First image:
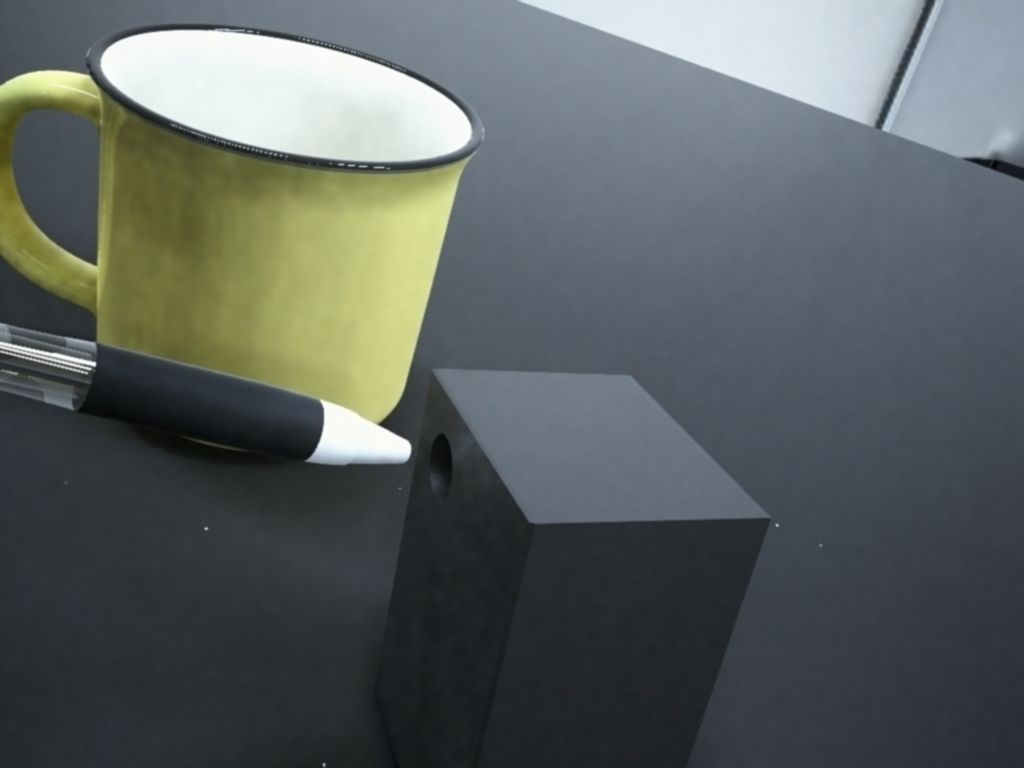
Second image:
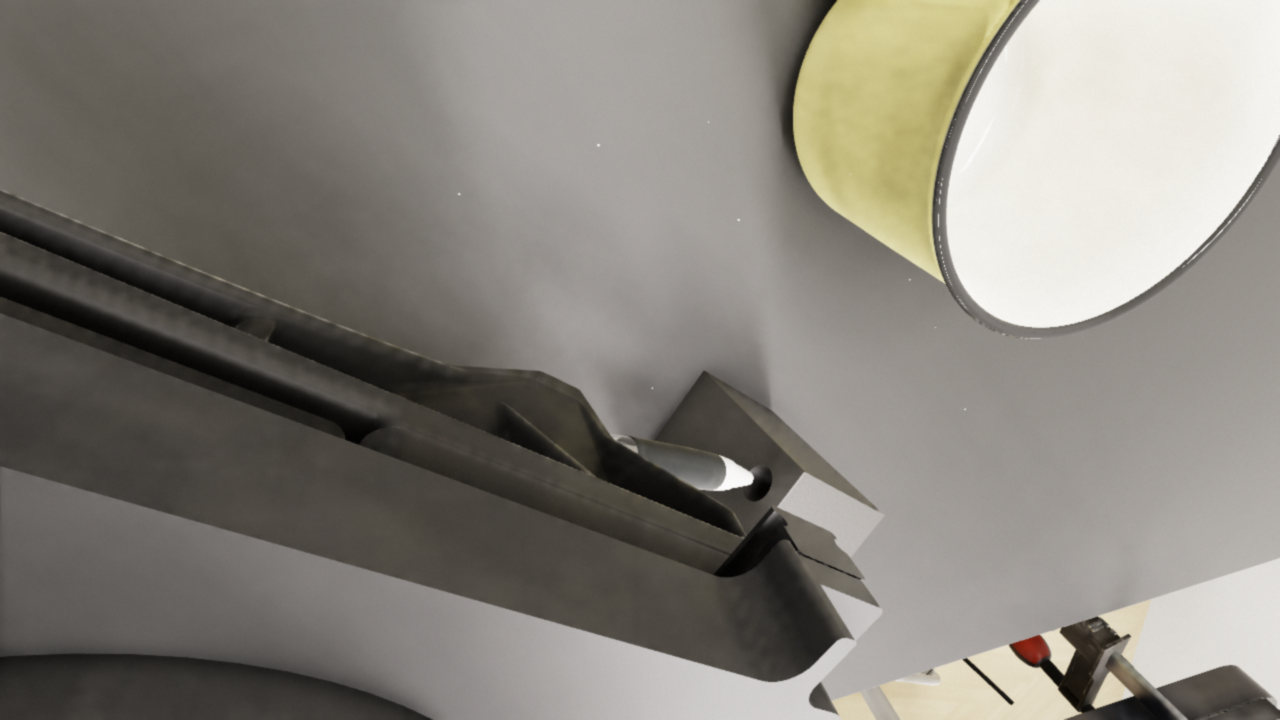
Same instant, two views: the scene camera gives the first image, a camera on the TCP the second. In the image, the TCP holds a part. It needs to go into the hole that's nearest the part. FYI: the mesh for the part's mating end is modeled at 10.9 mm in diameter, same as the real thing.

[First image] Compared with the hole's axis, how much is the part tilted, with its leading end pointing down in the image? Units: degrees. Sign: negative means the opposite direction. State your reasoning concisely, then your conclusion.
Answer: Leading end at [405, 452]
50 mm back along its center line: [112, 382]
If it were straight, that would be at [92, 451]
The difference has a component of 66.2 px up in the image
At about 6.71 px/mm, that's 66.2 / 6.71 = 9.9 mm
Its back end leans asin(9.9 / 50) = 11° that way, so its leading end points down in the image
=> +11

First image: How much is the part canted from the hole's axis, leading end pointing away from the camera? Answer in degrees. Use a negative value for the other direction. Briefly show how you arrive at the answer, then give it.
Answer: If it were straight, the part would be seen about 73° from end-on
It's seen about 61° from end-on
Its back end leans 73 - 61 = 12° closer to the camera, so its leading end points farther from the camera
=> +12
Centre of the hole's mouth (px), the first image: [440, 467]
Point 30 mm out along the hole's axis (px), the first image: [266, 468]
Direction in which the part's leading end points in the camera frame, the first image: [0.80, 0.24, 0.56]
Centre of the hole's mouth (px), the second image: [757, 483]
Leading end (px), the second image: [748, 478]
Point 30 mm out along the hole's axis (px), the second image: [688, 448]
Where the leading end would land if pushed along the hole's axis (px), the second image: [762, 485]
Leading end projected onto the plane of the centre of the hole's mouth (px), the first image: [441, 452]
